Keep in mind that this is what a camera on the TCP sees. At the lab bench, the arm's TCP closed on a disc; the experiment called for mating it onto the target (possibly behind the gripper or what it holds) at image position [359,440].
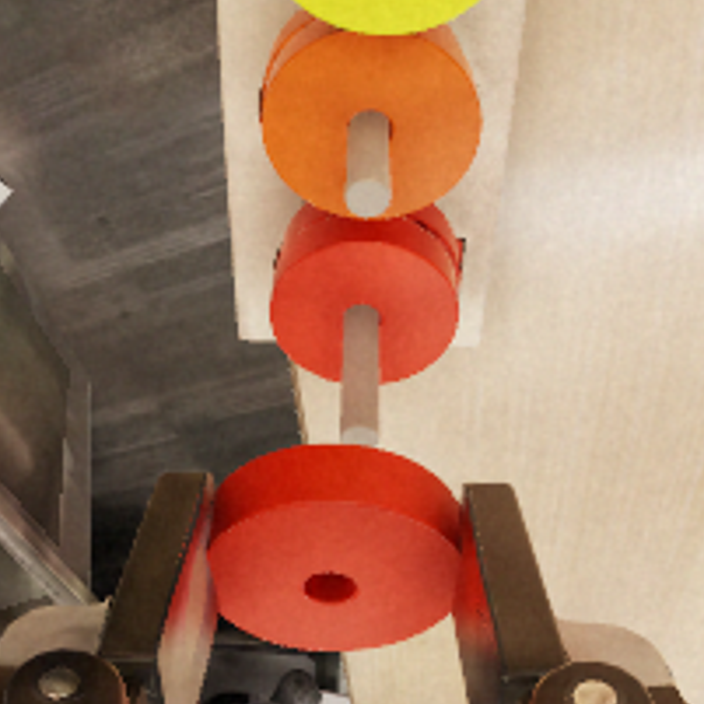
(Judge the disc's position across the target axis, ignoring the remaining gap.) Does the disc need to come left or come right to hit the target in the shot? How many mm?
Right, 4 mm
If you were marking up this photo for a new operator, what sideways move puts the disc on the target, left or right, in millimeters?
Right, 4 mm
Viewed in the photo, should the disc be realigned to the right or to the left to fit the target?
Right
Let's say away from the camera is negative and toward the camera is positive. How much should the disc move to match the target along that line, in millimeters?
-8 mm
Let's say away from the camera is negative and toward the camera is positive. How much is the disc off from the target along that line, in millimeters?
+8 mm
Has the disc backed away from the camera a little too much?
No
